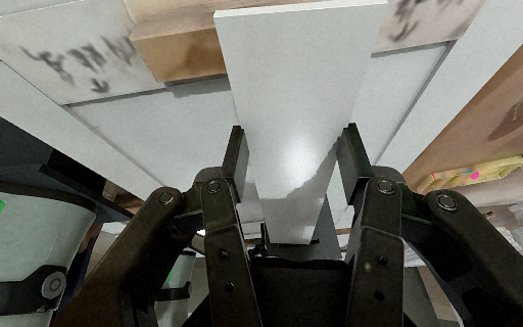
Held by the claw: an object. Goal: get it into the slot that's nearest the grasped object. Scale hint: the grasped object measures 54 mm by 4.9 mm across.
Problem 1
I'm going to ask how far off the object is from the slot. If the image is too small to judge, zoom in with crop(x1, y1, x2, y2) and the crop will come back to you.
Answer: crop(220, 170, 340, 290)
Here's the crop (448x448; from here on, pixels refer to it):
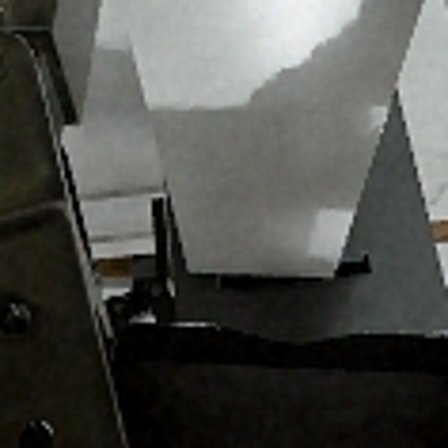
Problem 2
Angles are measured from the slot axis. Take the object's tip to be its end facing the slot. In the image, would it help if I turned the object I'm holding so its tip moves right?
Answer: Yes
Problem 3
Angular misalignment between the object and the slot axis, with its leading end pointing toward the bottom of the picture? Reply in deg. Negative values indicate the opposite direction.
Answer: 4
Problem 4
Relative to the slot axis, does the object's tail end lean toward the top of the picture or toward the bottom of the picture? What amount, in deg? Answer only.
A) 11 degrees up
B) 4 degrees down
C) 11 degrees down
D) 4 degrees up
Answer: D
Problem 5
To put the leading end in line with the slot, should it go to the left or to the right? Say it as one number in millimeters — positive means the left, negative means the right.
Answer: -12.1
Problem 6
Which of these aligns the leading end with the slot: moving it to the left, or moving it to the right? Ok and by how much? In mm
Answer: right, 12.1 mm
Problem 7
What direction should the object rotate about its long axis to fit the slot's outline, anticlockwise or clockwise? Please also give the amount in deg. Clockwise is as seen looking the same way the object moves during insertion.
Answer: anticlockwise, 8 degrees
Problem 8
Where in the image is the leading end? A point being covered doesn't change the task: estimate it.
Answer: (260, 268)
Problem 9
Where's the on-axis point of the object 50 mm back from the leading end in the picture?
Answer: (261, 228)
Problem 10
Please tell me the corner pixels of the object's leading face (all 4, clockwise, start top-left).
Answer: (189, 259), (333, 264), (333, 278), (188, 272)
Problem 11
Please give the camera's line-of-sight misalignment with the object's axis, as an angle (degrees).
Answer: 14 degrees
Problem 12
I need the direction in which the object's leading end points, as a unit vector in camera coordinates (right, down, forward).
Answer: [0.10, 0.55, 0.83]
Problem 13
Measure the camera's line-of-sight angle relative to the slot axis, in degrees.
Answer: 10 degrees
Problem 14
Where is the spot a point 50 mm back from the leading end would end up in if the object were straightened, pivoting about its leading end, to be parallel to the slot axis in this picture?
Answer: (257, 240)
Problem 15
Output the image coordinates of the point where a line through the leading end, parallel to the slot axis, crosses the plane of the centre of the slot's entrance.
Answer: (260, 269)
